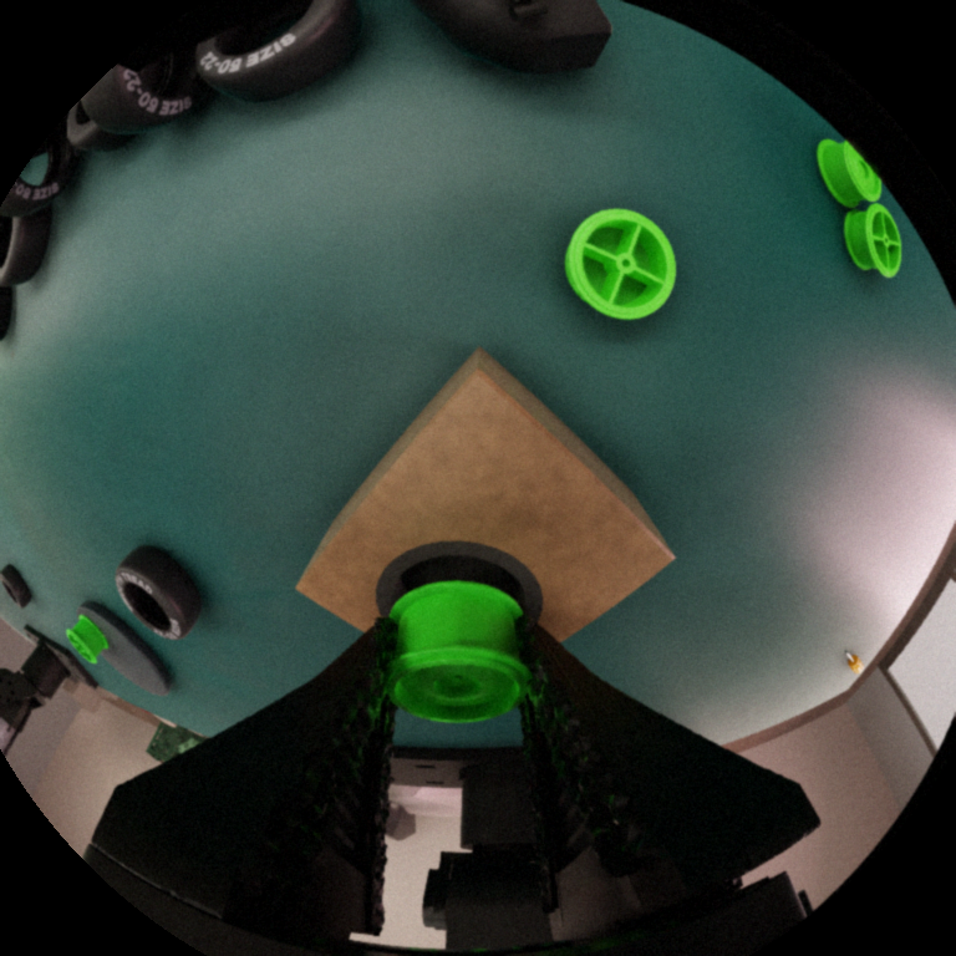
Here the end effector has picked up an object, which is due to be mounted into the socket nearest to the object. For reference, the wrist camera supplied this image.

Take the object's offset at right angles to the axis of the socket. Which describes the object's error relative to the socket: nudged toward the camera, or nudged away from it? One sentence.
It's nudged away from the camera.
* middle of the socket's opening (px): [458, 608]
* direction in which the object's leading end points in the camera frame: [-0.05, -0.49, 0.87]
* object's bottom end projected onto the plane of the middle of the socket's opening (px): [457, 610]

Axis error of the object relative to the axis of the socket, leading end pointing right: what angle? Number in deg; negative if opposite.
-4
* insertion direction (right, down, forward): [0.01, -0.45, 0.89]
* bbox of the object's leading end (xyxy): [390, 576, 522, 657]
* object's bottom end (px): [456, 622]
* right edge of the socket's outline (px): [526, 611]
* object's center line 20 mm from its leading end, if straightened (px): [451, 687]
